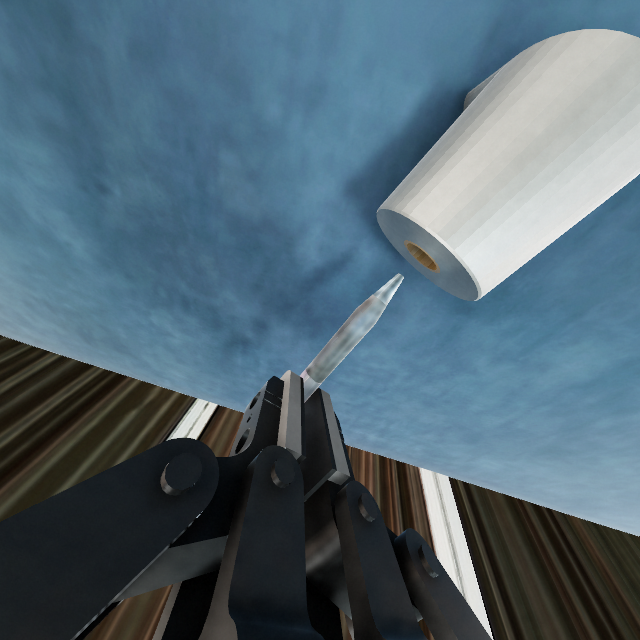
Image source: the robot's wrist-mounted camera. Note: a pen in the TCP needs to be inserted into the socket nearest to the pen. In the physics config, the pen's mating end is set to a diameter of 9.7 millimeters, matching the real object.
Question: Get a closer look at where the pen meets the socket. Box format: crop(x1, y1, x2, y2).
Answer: crop(350, 220, 480, 350)
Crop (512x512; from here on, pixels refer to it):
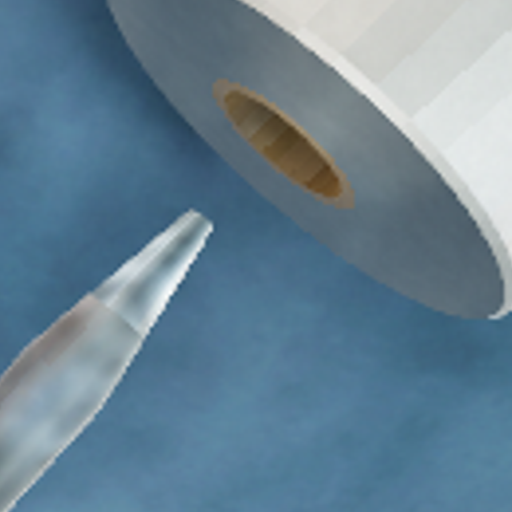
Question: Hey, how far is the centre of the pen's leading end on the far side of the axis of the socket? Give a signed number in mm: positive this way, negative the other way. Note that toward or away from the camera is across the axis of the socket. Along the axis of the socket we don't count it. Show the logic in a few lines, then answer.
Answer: Leading end at (201, 219), socket at (280, 145)
Gap along the axis ≈ 8.9 mm
Pushed straight in, it lands at (275, 148)
Its miss has a component of 5.9 px to the far side
Scale that way ≈ 2.79 px/mm
Offset = 5.9 / 2.79 = 2.1 mm
Final answer: 2.1
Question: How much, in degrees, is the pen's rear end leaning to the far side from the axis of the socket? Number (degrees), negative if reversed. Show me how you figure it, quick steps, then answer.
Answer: If it were straight, the pen would be seen about 83° from end-on
It's seen about 76° from end-on
Its rear end leans 83 - 76 = 7° to the near side, so its leading end points to the far side
Final answer: -7
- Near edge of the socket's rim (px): (297, 130)
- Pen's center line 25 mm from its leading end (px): (33, 411)
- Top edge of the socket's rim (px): (224, 94)
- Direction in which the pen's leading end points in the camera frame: [0.63, -0.76, -0.17]
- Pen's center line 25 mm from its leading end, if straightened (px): (18, 392)
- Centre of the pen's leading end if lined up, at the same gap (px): (204, 218)
